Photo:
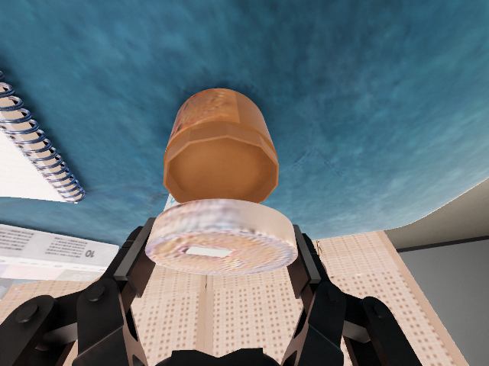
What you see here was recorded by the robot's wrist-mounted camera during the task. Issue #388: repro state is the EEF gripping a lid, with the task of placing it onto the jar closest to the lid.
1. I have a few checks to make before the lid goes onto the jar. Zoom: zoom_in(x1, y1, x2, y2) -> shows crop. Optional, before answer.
zoom_in(80, 70, 340, 330)
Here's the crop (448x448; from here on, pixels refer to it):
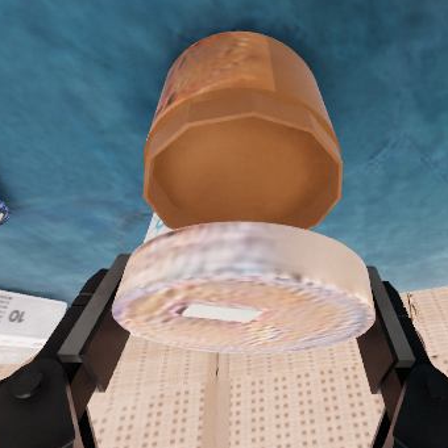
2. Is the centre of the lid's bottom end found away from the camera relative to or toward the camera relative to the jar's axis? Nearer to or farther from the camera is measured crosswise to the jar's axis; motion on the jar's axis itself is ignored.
away
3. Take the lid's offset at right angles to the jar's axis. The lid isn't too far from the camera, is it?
Yes, it is.
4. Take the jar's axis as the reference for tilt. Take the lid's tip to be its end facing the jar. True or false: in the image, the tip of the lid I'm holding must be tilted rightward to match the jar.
False
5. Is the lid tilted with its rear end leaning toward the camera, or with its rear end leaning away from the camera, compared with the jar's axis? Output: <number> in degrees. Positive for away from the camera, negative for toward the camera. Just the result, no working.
1
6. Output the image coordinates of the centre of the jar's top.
(248, 197)
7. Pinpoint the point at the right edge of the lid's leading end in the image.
(362, 287)
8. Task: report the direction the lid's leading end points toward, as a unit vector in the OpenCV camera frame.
[-0.01, -0.76, 0.65]
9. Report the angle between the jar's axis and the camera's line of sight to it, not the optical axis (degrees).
49°
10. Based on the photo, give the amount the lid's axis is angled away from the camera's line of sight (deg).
68°
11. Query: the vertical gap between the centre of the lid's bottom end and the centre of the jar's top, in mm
28.8 mm
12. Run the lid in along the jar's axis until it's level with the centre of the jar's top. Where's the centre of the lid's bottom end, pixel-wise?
(248, 221)
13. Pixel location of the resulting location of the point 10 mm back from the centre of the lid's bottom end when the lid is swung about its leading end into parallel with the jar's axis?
(252, 313)
